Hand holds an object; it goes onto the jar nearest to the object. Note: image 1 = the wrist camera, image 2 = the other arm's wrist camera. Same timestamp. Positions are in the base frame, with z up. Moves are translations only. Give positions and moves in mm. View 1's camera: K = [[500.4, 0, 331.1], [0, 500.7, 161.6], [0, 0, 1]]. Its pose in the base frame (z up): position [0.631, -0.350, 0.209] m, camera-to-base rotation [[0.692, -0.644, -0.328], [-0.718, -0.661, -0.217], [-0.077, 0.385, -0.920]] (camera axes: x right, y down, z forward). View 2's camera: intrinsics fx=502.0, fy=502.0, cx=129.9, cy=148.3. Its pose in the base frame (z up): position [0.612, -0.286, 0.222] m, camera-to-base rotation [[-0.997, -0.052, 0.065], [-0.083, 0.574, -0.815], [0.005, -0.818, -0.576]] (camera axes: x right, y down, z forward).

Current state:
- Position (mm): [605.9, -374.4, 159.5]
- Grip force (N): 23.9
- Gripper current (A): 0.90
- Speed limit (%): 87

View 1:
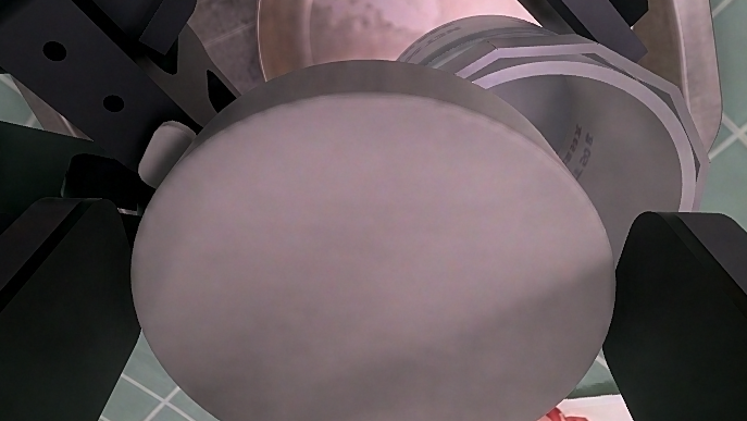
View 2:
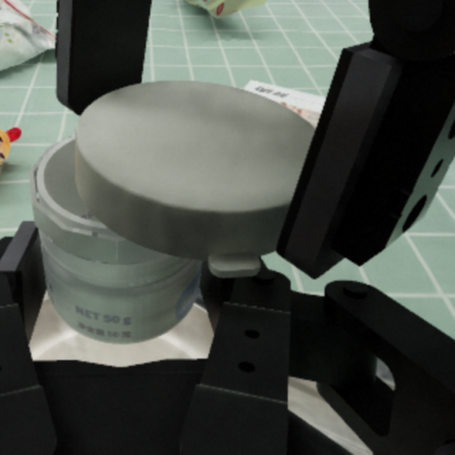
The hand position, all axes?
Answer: [605.9, -374.4, 159.5]

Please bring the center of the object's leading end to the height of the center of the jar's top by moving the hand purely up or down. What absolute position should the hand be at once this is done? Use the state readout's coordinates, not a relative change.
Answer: [605.9, -374.4, 146.5]

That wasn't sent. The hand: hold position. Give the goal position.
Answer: [605.9, -374.4, 159.5]
